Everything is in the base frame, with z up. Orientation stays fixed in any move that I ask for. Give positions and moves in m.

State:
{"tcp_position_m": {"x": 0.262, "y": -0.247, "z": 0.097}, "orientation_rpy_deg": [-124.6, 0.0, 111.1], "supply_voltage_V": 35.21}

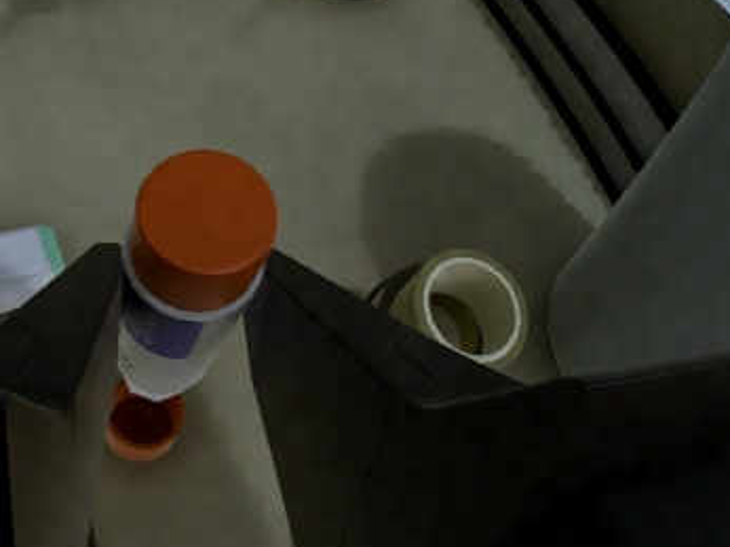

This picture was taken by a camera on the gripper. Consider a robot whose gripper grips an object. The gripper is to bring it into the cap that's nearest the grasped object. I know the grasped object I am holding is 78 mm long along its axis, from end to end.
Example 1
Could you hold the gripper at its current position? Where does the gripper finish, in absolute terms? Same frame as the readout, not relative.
{"x": 0.262, "y": -0.247, "z": 0.097}

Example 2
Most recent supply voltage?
35.21 V
